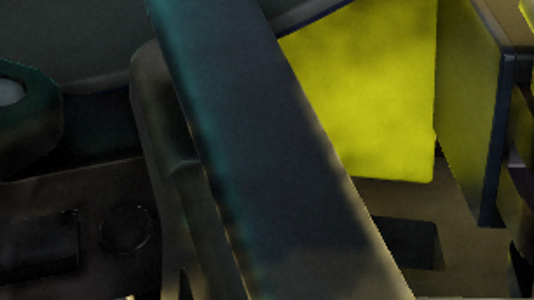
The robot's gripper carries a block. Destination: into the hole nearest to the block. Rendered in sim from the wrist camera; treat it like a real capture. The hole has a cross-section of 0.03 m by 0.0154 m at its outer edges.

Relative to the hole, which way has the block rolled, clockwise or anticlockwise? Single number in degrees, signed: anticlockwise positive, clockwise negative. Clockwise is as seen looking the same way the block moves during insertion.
+0.4
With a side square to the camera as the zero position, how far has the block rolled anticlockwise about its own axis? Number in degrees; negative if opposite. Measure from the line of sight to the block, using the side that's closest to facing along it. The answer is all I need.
+1.3
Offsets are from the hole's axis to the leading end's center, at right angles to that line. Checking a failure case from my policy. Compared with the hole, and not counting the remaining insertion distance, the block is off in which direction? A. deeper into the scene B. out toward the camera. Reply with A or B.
A
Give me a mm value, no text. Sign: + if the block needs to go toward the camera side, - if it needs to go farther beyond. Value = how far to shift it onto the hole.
6.0
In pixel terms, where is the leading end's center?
(319, 157)
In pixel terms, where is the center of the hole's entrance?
(316, 232)
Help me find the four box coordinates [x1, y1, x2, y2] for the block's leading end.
[208, 130, 432, 186]
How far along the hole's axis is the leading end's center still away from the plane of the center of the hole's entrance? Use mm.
7.4 mm
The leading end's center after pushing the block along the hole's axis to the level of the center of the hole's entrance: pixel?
(315, 214)
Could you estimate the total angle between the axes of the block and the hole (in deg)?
1.0
